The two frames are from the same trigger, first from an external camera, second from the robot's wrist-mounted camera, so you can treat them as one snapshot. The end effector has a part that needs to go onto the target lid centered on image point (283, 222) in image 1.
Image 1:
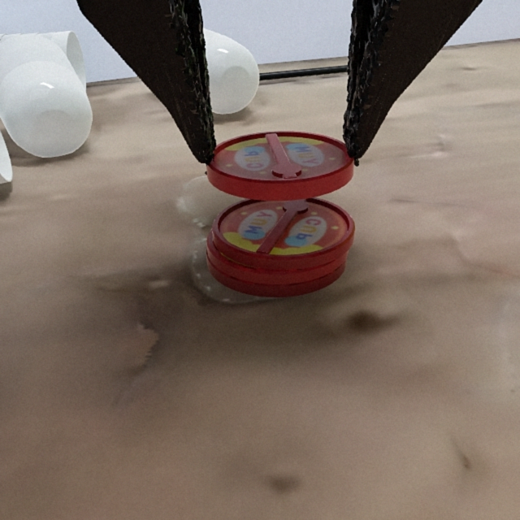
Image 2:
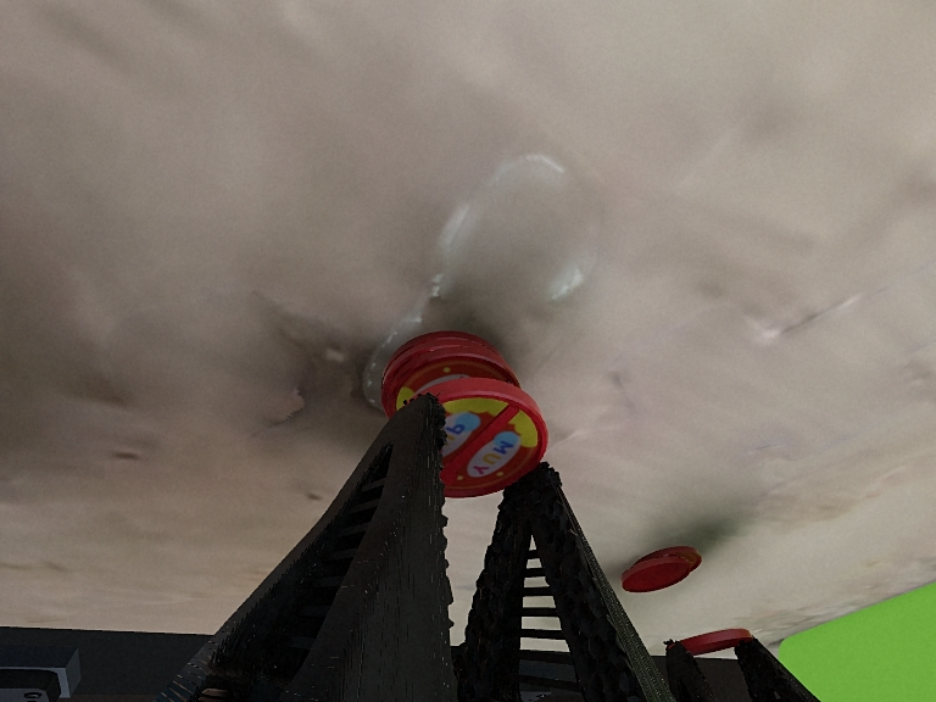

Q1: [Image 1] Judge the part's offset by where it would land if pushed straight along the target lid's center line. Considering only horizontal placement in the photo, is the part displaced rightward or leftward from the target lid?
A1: It's displaced leftward.
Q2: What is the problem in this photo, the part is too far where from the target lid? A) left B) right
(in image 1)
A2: A
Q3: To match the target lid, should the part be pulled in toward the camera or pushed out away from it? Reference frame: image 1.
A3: Pulled in
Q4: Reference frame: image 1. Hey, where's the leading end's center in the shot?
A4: [280, 171]
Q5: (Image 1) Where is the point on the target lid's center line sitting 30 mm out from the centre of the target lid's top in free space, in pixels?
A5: [283, 139]
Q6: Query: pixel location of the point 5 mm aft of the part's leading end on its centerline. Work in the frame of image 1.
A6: [279, 157]
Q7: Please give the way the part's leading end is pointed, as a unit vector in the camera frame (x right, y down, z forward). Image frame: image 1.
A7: [0.03, 0.87, 0.50]
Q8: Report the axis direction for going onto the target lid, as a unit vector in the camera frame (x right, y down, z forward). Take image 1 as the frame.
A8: [0.02, 0.86, 0.51]
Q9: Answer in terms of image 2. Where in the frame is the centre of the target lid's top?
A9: [456, 408]
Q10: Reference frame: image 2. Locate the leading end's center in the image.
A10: [467, 436]
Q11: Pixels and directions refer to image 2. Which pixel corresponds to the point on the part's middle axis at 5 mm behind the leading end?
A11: [469, 449]
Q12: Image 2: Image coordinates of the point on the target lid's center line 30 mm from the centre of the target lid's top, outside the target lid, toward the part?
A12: [462, 479]
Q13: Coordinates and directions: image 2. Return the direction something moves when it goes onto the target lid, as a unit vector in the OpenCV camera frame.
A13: [-0.10, -0.59, 0.80]
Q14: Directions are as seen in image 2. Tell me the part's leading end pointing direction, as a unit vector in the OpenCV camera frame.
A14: [-0.10, -0.58, 0.81]
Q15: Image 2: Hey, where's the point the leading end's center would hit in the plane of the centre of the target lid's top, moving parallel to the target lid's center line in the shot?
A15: [463, 399]
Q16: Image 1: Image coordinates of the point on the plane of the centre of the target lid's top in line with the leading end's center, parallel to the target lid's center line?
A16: [280, 216]
